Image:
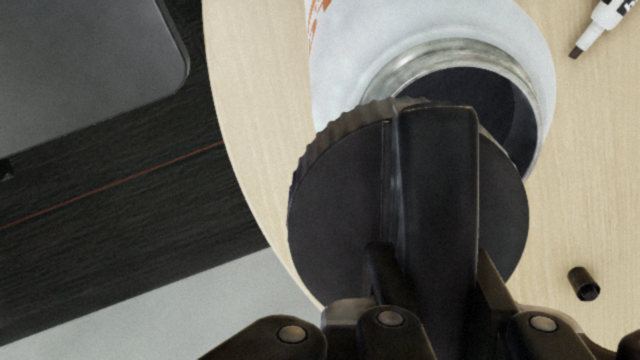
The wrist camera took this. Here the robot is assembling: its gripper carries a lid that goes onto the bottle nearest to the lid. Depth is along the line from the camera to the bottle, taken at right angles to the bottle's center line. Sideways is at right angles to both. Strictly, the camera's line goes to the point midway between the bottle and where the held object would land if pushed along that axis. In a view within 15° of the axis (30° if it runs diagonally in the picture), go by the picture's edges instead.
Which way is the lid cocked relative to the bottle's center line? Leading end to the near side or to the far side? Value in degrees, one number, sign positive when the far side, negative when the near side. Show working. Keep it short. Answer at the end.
Leading end at [398, 201]
50 mm back along its center line: [426, 285]
If it were straight, that would be at [427, 303]
The difference has a component of 17.0 px to the near side
At about 3.31 px/mm, that's 17.0 / 3.31 = 5.1 mm
Its back end leans asin(5.1 / 50) = 6° that way, so its leading end points to the far side
Final answer: +6

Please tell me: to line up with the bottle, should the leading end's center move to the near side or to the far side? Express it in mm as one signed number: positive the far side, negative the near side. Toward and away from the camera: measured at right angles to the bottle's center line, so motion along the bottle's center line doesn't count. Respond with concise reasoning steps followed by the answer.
Leading end at [398, 201], bottle at [455, 147]
Gap along the axis ≈ 17.0 mm
Pushed straight on, it lands at [391, 175]
Its miss has a component of 4.1 px to the far side
Scale that way ≈ 2.69 px/mm
Offset = 4.1 / 2.69 = 1.5 mm
Final answer: -1.5

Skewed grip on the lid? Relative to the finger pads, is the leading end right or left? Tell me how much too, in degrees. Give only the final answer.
left, 1 deg
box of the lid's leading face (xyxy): [288, 94, 508, 296]
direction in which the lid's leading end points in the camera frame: [-0.02, -0.37, 0.93]
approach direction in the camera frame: [-0.04, -0.47, 0.88]
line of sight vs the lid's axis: 25 deg
